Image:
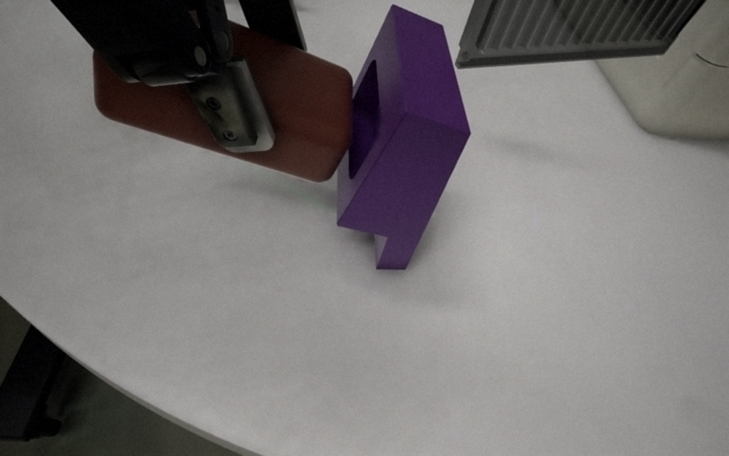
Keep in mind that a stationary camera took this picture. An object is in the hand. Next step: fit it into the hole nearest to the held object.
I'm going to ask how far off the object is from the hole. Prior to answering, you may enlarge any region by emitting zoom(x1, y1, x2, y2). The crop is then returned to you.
zoom(210, 0, 510, 300)
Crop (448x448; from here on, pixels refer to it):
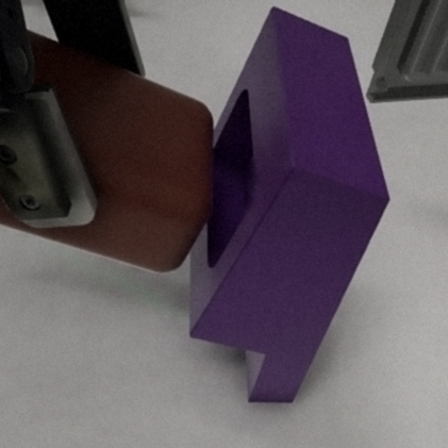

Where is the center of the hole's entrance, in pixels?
(227, 177)

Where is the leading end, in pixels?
(199, 193)

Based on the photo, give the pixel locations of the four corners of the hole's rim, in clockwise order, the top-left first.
(247, 78), (256, 195), (207, 279), (206, 163)

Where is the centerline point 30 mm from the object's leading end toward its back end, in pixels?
(108, 160)

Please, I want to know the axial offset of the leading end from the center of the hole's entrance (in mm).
6.6 mm

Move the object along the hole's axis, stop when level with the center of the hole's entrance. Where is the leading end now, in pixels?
(217, 198)

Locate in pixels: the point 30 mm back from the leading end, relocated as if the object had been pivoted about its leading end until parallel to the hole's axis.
(107, 164)

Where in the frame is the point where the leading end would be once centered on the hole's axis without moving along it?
(208, 171)

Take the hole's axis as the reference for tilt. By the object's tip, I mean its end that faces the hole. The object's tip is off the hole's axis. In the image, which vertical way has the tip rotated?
Down

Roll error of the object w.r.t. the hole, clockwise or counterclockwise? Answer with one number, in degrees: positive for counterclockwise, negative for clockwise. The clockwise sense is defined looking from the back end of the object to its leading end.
0

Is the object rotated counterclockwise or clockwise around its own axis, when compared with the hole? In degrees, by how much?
0 degrees

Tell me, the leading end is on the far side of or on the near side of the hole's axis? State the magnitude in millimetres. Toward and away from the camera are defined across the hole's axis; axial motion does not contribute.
Far side, 4.0 mm
